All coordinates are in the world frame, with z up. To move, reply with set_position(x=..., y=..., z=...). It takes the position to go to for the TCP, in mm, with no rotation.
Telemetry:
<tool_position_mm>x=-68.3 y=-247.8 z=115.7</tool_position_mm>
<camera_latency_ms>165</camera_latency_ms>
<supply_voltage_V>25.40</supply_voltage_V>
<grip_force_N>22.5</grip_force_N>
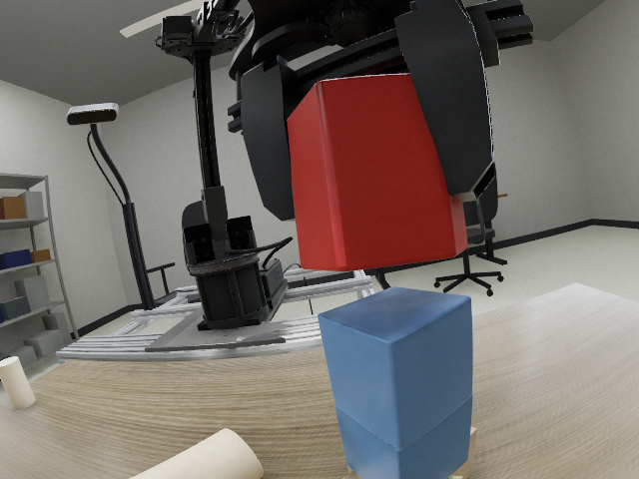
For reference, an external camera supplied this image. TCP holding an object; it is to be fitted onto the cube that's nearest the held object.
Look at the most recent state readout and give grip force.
22.5 N
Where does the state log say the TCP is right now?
x=-68.3 y=-247.8 z=115.7
